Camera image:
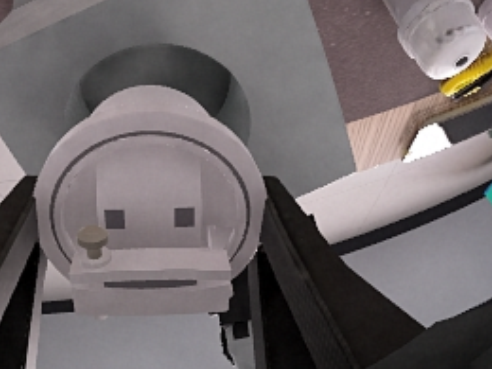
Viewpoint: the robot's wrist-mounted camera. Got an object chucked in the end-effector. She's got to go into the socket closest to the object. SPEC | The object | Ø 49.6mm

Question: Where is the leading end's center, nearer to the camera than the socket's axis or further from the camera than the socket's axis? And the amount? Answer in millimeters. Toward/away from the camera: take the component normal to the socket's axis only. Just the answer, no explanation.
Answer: 3.2 mm further

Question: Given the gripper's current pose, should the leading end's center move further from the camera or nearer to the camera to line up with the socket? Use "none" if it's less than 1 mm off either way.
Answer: Nearer

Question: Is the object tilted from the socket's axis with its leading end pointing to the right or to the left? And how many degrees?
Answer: 0°

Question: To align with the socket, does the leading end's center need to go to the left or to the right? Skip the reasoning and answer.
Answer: Right

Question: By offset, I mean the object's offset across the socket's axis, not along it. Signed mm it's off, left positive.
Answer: 2.4 mm

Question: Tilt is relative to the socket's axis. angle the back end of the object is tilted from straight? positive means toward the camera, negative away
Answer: +10°
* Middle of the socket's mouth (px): x=157, y=132
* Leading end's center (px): x=149, y=150
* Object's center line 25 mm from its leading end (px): x=150, y=193
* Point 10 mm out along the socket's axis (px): x=158, y=150
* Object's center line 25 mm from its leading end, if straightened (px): x=150, y=207
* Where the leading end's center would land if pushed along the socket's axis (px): x=149, y=141
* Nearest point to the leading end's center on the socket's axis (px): x=158, y=141
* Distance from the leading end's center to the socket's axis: 4.1 mm
